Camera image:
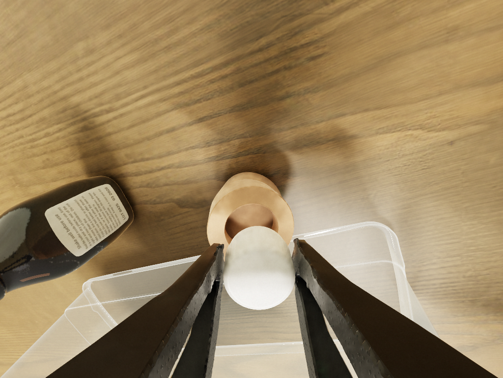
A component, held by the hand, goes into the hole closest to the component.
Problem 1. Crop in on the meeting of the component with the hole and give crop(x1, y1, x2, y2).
crop(180, 150, 330, 300)
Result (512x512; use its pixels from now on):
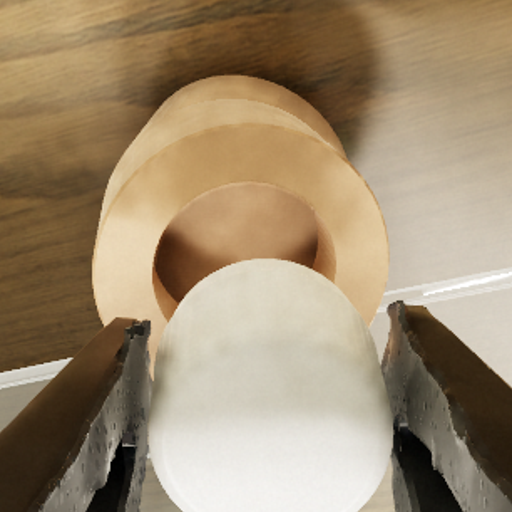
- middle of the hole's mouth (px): [245, 271]
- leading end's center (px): [265, 350]
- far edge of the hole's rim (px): [272, 350]
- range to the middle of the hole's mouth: 12.0 cm
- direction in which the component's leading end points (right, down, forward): [-0.01, -0.22, 0.98]
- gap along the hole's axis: 17.6 mm
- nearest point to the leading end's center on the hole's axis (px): [262, 320]
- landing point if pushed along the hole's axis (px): [247, 297]

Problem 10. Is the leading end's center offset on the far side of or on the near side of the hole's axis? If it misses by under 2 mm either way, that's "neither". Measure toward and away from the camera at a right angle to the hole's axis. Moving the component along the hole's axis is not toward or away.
far side
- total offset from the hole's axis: 4.7 mm
